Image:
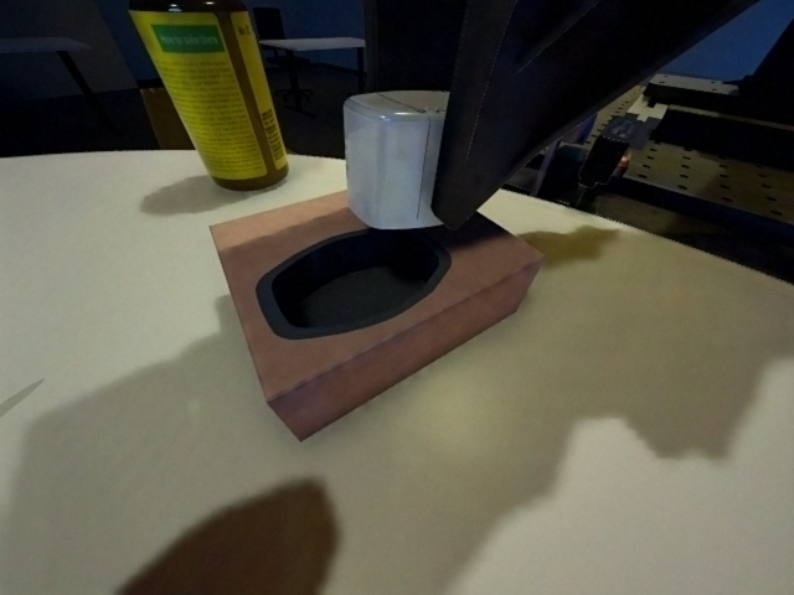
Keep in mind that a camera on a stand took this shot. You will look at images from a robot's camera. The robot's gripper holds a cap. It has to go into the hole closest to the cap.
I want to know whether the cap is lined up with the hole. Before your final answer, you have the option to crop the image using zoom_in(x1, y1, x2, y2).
zoom_in(160, 20, 550, 410)
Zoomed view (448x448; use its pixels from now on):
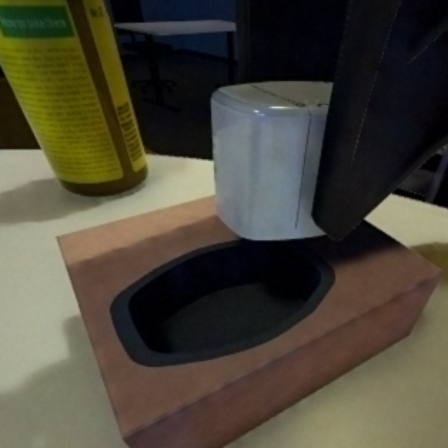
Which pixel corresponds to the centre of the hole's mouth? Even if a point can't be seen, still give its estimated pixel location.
[229, 288]
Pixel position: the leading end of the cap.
[297, 207]
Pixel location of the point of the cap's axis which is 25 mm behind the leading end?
[312, 102]
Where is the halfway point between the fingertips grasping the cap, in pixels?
[289, 204]
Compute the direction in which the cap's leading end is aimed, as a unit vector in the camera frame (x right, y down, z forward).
[-0.08, 0.71, 0.70]
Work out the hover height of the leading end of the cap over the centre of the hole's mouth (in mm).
11.7 mm
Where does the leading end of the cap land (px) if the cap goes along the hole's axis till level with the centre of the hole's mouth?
[294, 243]
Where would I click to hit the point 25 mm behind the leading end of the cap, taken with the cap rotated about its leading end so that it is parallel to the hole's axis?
[306, 103]
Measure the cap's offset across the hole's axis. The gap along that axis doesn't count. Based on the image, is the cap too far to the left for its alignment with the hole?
No
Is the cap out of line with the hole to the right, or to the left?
right
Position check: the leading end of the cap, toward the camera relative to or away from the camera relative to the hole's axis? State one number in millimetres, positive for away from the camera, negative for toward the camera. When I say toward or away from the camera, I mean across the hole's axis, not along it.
20.8
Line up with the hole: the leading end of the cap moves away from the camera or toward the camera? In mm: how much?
toward, 20.8 mm
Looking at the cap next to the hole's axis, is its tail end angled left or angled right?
right
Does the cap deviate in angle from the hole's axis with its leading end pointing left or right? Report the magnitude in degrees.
left, 3°
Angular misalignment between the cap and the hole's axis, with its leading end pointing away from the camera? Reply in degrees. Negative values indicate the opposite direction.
-3
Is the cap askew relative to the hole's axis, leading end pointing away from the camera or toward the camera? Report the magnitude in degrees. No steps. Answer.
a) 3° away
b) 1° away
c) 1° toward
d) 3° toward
d
